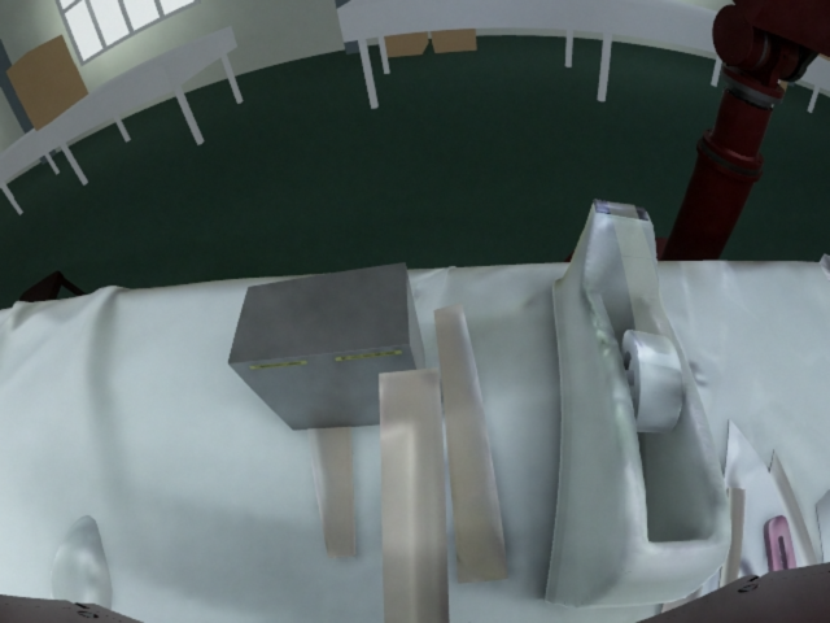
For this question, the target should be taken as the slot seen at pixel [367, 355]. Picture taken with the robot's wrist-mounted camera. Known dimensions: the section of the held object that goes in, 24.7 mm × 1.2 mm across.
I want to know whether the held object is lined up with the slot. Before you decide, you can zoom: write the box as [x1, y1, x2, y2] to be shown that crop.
[230, 250, 520, 540]
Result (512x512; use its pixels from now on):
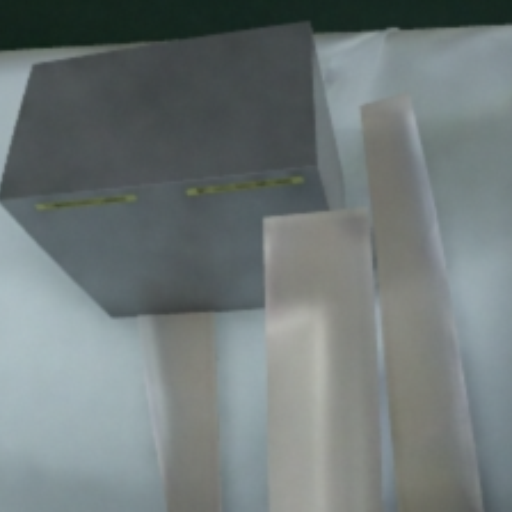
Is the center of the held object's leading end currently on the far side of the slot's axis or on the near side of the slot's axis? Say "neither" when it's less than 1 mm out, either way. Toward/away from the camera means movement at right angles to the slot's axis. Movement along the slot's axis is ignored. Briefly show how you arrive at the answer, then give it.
Leading end at (315, 211), slot at (244, 186)
Gap along the axis ≈ 15.8 mm
Pushed straight in, it lands at (312, 156)
Its miss has a component of 29.3 px to the near side
Scale that way ≈ 2.2 px/mm
Offset = 29.3 / 2.2 = 13.3 mm
Final answer: Near side
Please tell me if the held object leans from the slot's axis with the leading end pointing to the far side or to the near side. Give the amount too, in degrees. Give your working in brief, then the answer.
If it were straight, the held object would be seen about 59° from end-on
It's seen about 66° from end-on
Its rear end leans 66 - 59 = 7° to the far side, so its leading end points to the near side
Final answer: Near side, 7°
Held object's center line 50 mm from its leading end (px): (326, 425)
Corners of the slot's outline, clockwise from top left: (196, 189), (291, 178), (292, 182), (198, 193)
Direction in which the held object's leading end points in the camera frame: [-0.05, -0.84, 0.54]
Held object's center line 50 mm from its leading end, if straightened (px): (326, 421)
